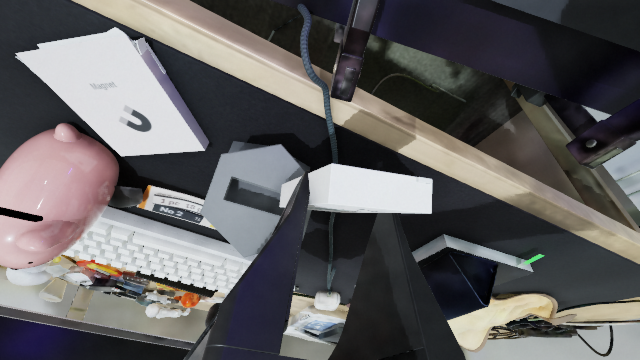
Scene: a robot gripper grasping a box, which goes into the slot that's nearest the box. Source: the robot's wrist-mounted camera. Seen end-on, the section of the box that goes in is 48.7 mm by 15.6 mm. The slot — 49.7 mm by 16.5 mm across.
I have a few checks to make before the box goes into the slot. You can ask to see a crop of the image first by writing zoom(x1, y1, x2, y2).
zoom(190, 80, 430, 320)
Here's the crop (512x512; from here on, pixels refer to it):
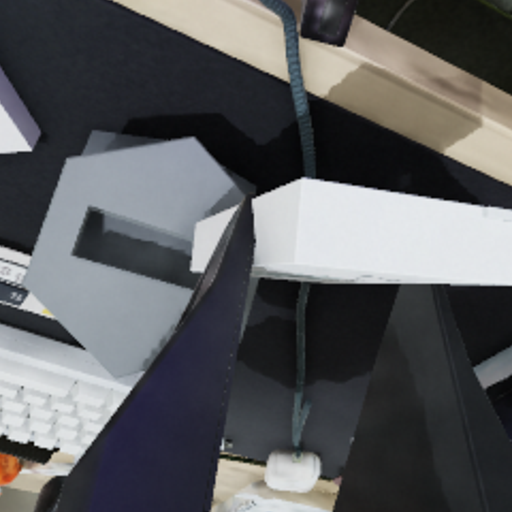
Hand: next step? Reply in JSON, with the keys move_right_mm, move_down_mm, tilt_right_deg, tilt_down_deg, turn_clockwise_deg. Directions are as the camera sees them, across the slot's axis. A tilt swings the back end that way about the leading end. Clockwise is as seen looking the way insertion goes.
{"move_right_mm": -35.0, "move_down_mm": -0.3, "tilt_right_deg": -4, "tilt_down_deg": 2, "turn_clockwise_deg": 11}
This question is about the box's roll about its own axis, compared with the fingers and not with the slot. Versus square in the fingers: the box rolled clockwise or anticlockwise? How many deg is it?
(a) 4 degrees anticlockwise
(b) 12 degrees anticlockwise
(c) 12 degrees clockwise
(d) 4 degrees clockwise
b
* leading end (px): (264, 254)
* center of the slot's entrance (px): (156, 253)
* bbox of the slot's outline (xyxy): [70, 205, 235, 299]
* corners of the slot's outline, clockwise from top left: (88, 205), (235, 251), (221, 299), (70, 255)
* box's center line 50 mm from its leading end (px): (330, 245)
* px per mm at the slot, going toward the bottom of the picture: 3.1
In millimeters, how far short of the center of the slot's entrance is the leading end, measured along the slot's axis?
Can't tell exactly when looking along the axis: roughly 0 to 11 mm. A look from the side would help.
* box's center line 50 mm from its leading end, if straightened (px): (317, 251)
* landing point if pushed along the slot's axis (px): (261, 254)
